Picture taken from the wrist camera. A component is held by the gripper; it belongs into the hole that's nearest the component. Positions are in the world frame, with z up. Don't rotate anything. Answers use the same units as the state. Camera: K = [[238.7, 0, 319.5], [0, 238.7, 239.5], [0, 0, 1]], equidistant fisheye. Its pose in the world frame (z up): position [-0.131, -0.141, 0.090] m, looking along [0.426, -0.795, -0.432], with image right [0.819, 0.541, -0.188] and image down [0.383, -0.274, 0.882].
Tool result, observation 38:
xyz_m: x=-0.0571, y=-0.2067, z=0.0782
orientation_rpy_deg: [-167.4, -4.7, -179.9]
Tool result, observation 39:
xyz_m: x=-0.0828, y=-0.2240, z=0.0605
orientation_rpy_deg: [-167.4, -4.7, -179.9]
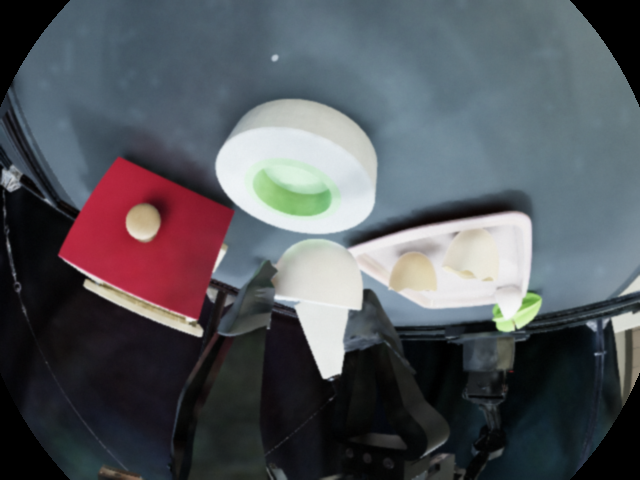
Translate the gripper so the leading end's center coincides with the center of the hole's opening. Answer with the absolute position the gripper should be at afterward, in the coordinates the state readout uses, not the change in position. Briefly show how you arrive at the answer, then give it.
Now at x=-0.0828, y=-0.2240, z=0.0605
Move by x=-0.0167, y=-0.0128, z=-0.0237
x: -0.0828 - 0.0167 = -0.0995
y: -0.2240 - 0.0128 = -0.2368
z: 0.0605 - 0.0237 = 0.0368
Answer: x=-0.0995, y=-0.2368, z=0.0368
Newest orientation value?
[-167.4, -4.7, -179.9]
